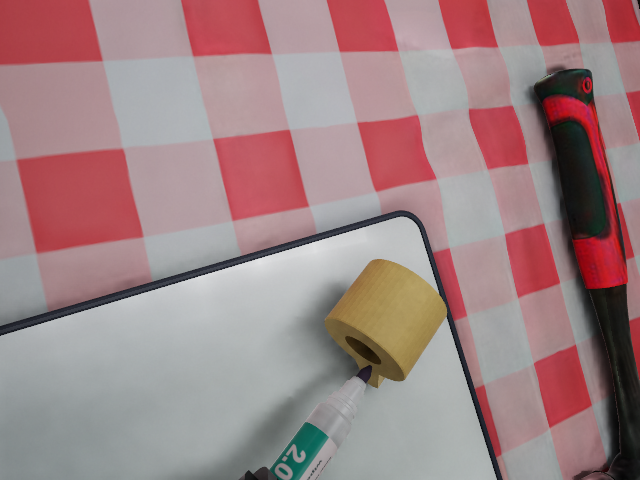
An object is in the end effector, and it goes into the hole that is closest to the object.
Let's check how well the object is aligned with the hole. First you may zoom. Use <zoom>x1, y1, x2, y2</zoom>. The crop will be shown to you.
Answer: <zoom>220, 270, 430, 480</zoom>
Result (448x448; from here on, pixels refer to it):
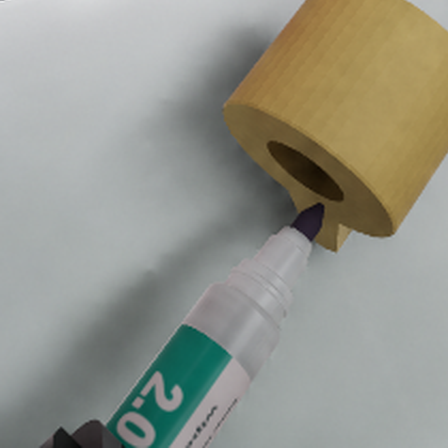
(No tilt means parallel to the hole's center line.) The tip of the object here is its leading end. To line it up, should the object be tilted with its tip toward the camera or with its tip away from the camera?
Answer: Tilt it 9° with its tip toward the camera.
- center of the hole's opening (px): [305, 171]
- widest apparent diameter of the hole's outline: 95 px
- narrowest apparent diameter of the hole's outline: 25 px
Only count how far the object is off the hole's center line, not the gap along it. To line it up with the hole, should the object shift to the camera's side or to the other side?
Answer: the camera's side
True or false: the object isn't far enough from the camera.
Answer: False
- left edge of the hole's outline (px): [267, 143]
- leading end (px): [321, 204]
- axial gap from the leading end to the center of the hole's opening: 2.4 mm
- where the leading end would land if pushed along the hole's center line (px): [328, 195]
